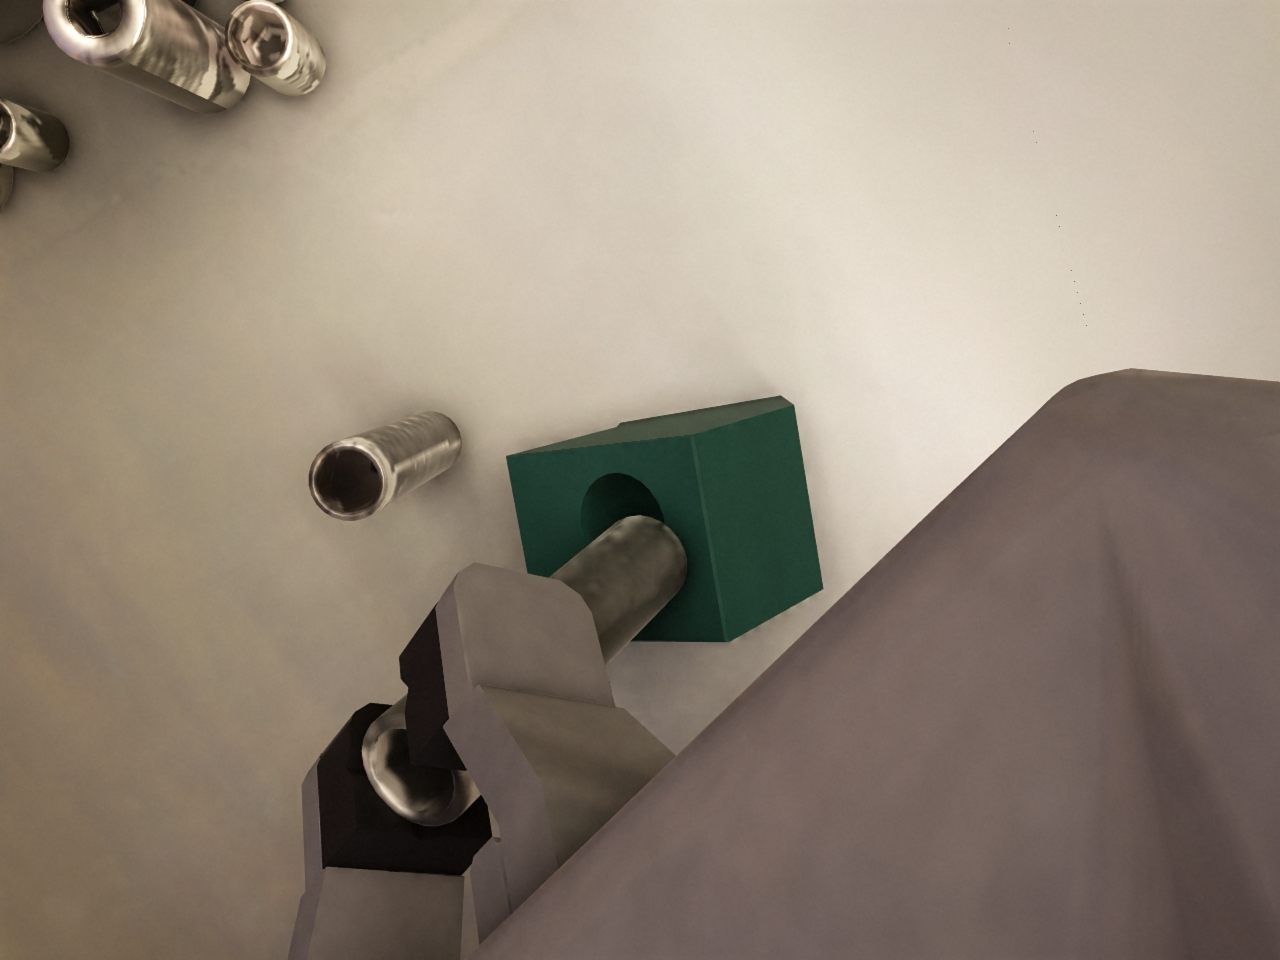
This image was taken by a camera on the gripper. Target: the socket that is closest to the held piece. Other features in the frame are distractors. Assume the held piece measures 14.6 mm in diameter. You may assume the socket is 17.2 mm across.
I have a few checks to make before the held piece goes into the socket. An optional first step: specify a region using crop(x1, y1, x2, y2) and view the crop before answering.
crop(500, 360, 800, 660)
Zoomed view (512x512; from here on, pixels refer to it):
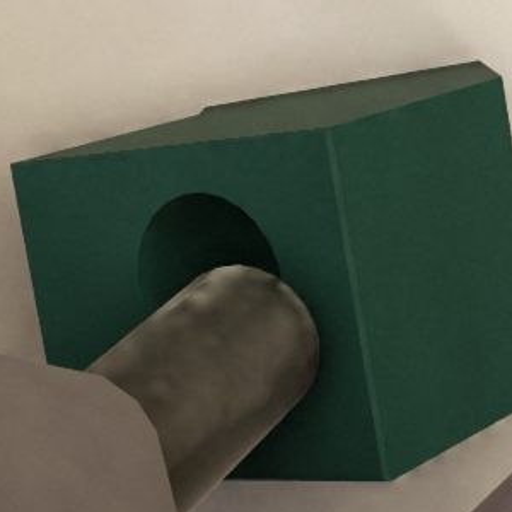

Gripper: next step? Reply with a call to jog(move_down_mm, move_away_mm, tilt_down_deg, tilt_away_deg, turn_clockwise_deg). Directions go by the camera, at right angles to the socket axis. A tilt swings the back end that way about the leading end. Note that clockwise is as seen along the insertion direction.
jog(-6.1, 4.6, -11, 6, 0)
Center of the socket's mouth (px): [208, 282]
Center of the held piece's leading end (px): [250, 336]
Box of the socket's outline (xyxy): [137, 192, 282, 371]
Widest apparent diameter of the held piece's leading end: 159 px
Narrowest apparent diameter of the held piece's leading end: 129 px
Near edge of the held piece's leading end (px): [314, 310]
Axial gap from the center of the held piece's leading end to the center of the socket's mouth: 3 mm
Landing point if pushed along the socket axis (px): [268, 329]
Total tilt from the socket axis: 12°
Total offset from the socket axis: 8 mm
